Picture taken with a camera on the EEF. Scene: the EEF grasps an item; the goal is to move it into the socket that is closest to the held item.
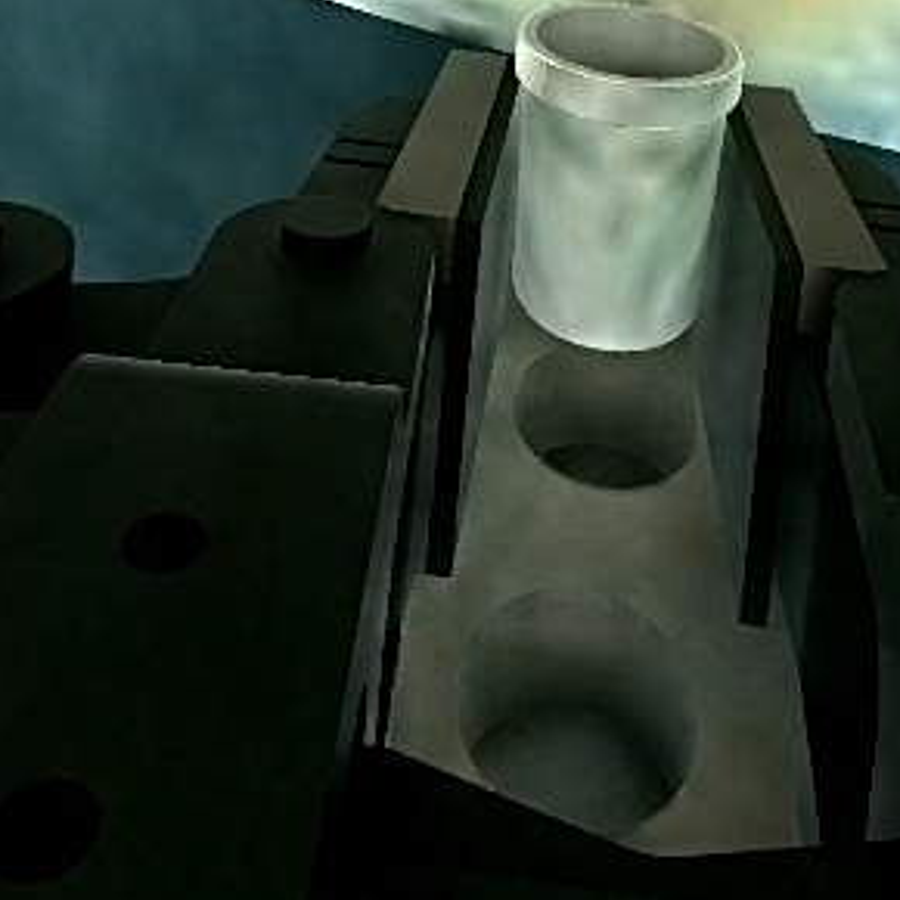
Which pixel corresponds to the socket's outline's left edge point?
(456, 676)
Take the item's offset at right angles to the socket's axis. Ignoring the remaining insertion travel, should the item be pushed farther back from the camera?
No.
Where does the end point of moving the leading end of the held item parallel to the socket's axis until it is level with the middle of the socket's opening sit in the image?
(578, 594)
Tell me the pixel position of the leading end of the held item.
(603, 304)
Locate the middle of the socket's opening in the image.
(576, 699)
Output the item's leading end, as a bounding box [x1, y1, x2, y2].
[511, 253, 696, 362]
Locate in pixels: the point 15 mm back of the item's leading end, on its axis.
(621, 124)
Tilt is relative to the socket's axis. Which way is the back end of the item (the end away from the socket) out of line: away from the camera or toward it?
Away from the camera
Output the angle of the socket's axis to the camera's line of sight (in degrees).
38
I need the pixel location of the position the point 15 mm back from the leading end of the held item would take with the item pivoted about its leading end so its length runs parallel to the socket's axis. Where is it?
(617, 135)
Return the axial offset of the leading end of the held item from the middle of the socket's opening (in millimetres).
28.7
